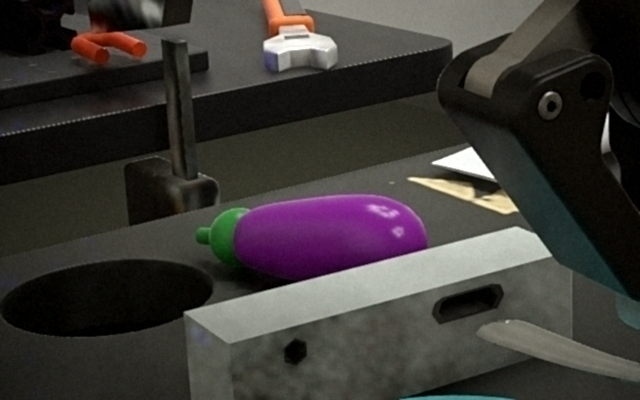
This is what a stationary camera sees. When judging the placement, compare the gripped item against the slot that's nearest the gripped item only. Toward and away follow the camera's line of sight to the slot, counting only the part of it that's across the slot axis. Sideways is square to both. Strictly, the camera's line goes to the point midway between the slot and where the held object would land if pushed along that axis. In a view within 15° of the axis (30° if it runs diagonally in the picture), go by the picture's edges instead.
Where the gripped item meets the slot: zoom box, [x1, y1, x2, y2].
[400, 170, 630, 400]
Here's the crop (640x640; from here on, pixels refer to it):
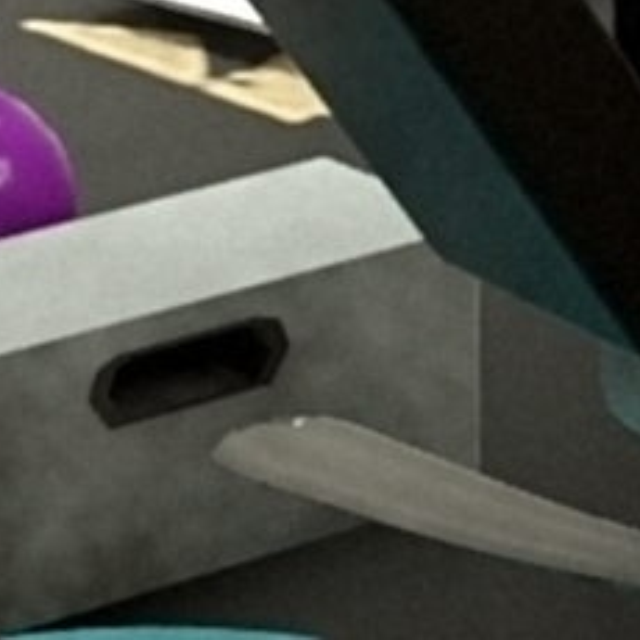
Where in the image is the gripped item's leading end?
(254, 432)
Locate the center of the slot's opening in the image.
(190, 371)
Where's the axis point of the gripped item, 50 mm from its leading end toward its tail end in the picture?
(578, 559)
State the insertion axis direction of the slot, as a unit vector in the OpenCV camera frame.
[-0.50, -0.23, 0.83]
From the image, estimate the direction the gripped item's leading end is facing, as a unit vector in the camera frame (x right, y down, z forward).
[-0.47, -0.15, 0.87]
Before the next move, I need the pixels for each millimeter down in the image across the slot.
9.9
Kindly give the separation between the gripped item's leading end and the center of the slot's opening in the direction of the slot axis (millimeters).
10.6 mm
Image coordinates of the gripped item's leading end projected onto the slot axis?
(253, 402)
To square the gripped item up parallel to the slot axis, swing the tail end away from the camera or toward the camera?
away
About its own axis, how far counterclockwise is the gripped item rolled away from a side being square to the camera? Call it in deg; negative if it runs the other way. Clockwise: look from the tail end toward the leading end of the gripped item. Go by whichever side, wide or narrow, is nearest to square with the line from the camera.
31
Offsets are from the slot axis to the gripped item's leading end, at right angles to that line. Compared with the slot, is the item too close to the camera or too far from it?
Too far
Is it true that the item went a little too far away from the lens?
Yes
